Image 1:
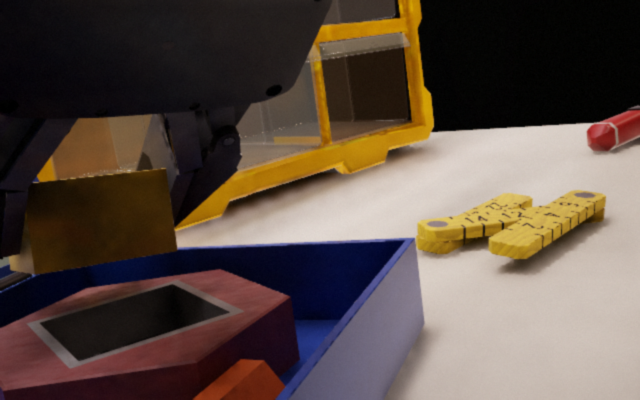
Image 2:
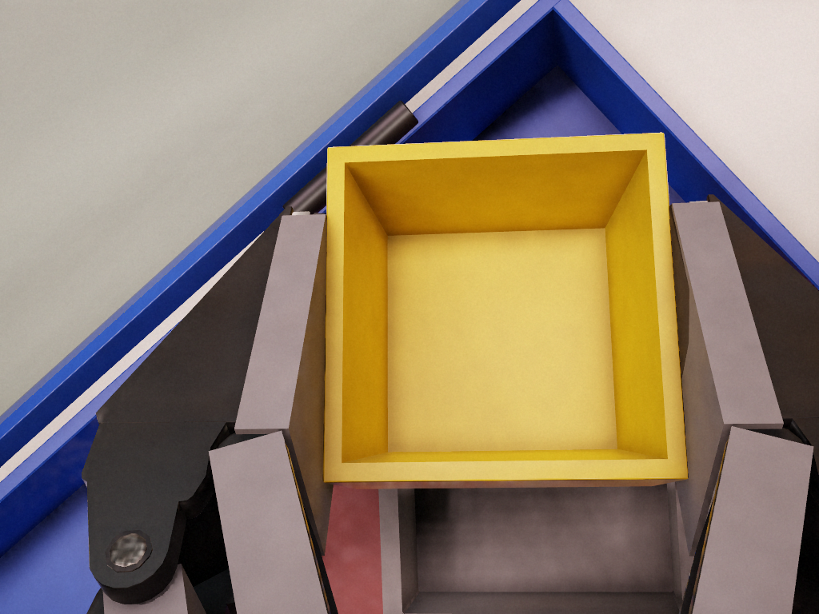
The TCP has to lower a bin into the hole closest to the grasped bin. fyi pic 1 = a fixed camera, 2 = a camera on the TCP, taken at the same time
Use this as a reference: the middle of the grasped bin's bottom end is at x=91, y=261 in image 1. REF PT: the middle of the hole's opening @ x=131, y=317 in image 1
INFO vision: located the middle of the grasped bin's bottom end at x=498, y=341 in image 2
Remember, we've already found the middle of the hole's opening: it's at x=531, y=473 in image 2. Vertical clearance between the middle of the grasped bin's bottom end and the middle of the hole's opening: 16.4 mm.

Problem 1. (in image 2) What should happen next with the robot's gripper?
Tilt the bin's back end 5° left and 9° toward the bottom of the picture, pivoting on its leading end. Shift the bin 4.3 mm right and 22.6 mm toward the bottom of the picture. Then push it straight in.
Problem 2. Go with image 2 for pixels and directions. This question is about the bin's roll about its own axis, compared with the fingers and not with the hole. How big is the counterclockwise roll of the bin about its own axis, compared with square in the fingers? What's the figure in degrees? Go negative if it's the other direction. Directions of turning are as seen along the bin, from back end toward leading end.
0
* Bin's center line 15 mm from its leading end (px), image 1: x=85, y=218
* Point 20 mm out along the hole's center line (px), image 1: x=120, y=259
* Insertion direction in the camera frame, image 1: [0.13, 0.97, 0.19]
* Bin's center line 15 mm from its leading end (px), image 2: x=497, y=323
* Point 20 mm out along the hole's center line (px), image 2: x=525, y=487
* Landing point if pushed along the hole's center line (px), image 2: x=506, y=344
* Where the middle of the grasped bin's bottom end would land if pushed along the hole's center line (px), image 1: x=100, y=306
